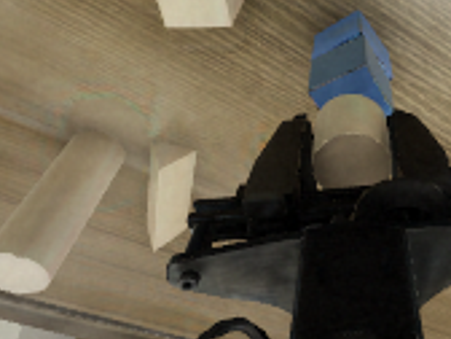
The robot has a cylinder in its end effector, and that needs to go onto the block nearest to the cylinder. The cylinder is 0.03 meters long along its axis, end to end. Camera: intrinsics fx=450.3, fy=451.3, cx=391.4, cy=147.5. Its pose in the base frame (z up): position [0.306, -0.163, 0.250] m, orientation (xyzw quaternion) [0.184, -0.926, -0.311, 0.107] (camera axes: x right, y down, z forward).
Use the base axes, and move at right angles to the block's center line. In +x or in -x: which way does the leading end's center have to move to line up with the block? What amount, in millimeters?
0 mm

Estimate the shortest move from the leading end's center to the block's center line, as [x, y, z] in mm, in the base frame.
[-0.1, -0.5, 0.0]

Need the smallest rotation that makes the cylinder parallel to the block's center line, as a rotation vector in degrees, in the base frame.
[-5, -2, 0]

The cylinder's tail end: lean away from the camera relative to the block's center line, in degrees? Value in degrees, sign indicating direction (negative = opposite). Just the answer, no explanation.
-5

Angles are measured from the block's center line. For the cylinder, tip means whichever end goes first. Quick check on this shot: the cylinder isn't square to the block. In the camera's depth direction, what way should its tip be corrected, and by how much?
Toward the camera, 5°

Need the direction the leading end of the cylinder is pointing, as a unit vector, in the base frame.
[-0.03, 0.08, -1.00]

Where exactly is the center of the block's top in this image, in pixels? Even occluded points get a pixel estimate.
[351, 104]

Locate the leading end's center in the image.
[351, 125]

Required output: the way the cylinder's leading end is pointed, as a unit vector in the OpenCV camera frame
[-0.09, -0.55, 0.83]

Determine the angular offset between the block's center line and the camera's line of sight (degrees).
33°

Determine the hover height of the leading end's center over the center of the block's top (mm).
16 mm

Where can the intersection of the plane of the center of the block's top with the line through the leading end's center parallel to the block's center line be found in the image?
[351, 105]

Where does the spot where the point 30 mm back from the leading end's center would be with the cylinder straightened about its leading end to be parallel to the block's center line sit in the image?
[352, 173]
